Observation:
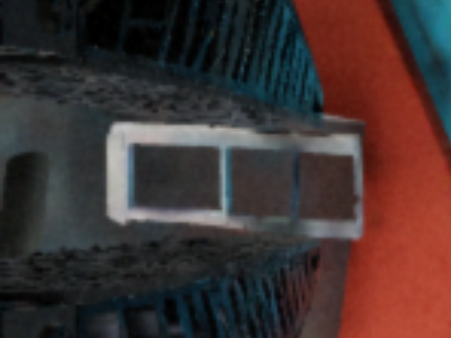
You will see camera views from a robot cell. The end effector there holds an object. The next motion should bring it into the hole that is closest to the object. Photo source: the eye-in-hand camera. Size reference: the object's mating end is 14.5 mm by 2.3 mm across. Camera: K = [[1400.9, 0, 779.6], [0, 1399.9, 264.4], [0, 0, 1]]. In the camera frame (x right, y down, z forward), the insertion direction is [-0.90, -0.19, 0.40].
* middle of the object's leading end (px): (109, 170)
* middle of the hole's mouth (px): (22, 218)
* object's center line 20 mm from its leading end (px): (247, 179)
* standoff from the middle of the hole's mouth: 6 mm
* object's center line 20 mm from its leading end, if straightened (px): (214, 194)
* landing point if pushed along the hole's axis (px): (81, 164)
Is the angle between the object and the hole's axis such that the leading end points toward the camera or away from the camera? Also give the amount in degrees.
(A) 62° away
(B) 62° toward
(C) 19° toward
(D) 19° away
C
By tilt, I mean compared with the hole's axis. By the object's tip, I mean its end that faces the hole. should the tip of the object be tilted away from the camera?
yes
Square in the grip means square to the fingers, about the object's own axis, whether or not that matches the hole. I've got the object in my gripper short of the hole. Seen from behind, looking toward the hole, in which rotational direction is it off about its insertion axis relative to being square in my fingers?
Counter-clockwise
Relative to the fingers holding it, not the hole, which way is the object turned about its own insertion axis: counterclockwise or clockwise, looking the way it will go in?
Counterclockwise
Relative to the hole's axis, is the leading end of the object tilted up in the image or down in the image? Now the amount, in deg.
9° down
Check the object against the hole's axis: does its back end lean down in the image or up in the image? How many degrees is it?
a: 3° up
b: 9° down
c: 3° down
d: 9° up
d
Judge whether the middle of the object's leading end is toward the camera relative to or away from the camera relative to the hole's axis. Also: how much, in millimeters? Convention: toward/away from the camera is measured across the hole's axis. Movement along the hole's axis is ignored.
7 mm away
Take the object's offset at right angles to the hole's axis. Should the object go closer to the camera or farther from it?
Closer
